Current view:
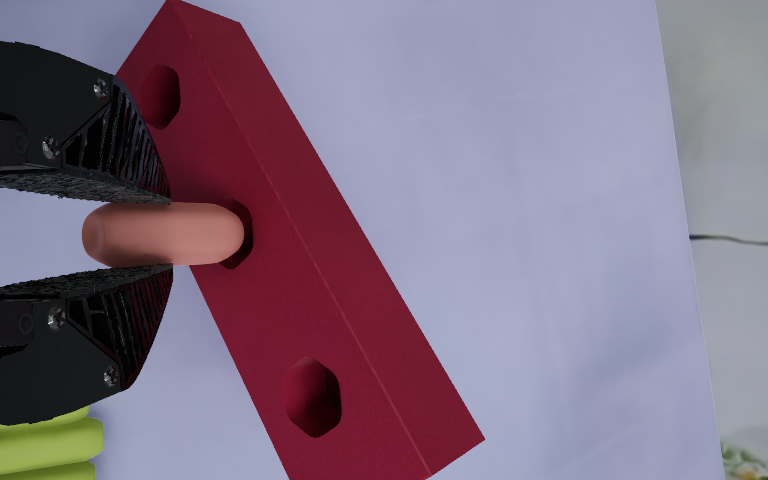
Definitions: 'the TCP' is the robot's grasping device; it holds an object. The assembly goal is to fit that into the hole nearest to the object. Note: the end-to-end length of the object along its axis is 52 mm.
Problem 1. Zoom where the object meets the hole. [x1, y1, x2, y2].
[50, 80, 320, 350]
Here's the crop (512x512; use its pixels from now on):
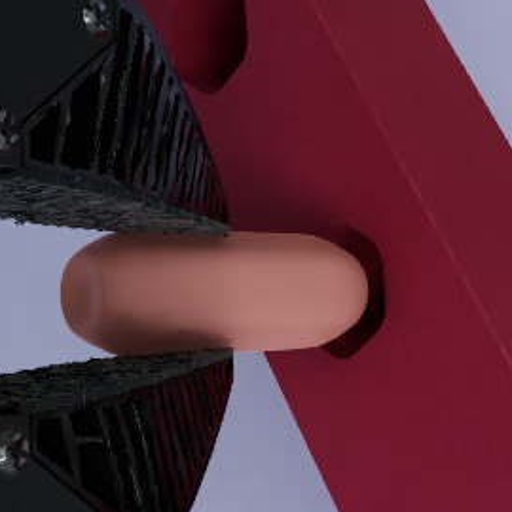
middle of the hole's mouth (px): (338, 290)
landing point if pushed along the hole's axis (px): (352, 290)
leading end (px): (345, 290)
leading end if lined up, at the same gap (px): (331, 290)

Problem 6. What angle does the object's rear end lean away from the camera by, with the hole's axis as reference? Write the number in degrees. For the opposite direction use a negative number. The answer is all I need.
1.0

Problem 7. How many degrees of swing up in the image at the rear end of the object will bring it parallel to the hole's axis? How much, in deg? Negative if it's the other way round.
0.7

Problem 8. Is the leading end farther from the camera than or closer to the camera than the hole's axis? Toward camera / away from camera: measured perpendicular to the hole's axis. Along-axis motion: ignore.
closer

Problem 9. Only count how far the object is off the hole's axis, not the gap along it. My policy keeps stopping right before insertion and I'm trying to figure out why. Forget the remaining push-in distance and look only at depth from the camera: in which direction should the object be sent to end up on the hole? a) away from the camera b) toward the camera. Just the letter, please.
a
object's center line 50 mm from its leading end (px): (95, 294)
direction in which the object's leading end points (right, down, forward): [0.57, -0.02, 0.82]
